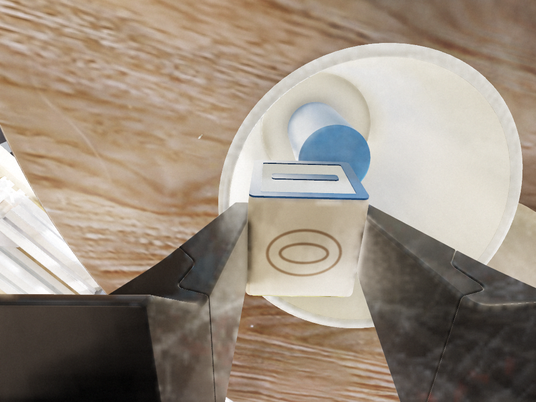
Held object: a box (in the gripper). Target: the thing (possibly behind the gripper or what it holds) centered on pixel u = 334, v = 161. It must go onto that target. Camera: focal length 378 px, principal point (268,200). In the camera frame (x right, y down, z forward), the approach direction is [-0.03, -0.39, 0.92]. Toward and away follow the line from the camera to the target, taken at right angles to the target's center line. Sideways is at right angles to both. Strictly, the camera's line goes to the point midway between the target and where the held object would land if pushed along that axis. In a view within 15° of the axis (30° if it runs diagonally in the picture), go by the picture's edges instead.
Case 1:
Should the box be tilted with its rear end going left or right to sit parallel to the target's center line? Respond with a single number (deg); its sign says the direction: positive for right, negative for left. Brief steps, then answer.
Leading end at (297,205)
20 mm back along its center line: (303,237)
If it were straight, that would be at (304,233)
The difference has a component of 2.5 px left
At about 3.6 px/mm, that's 2.5 / 3.6 = 0.7 mm
Its rear end leans asin(0.7 / 20) = 2° that way, so its leading end points right
=> 2
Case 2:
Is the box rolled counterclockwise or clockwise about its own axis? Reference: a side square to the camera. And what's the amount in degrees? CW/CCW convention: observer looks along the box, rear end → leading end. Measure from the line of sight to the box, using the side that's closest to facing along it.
Clockwise, 14°
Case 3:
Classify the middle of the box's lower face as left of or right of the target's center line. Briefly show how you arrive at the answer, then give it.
Leading end at (297,205), target at (334,161)
Gap along the axis ≈ 33.4 mm
Pushed straight on, it lands at (288,172)
Its miss has a component of 45.9 px left
Scale that way ≈ 2.49 px/mm
Offset = 45.9 / 2.49 = 18.4 mm
=> Left
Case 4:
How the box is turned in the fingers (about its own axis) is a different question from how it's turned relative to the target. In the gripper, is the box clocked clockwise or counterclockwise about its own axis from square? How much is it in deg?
Clockwise, 1°
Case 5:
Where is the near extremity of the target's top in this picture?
(320,128)
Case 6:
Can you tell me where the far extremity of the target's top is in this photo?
(347,193)
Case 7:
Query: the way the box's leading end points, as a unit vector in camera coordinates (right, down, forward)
[-0.02, -0.44, 0.90]
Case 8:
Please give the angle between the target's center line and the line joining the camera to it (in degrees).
21°
